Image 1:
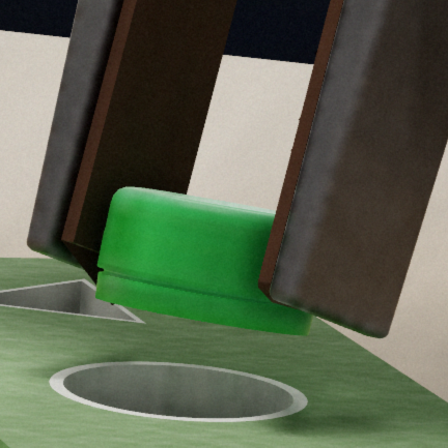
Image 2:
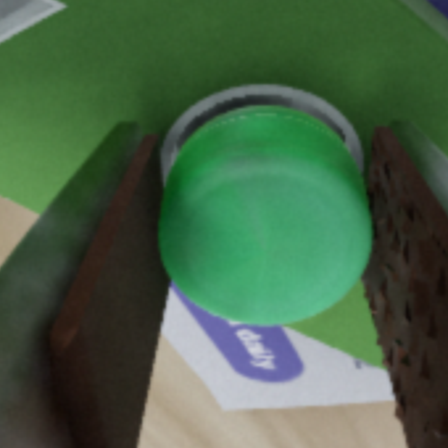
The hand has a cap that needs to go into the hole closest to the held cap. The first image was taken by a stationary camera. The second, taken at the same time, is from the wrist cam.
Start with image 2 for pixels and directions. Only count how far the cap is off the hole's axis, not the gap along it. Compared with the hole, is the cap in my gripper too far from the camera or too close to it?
It's too close to the camera.
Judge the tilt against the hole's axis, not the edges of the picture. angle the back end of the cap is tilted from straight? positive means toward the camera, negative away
+10.6°
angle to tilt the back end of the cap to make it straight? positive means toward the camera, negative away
-10.6°
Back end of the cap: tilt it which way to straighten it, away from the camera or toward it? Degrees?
Away from the camera, 10.6°
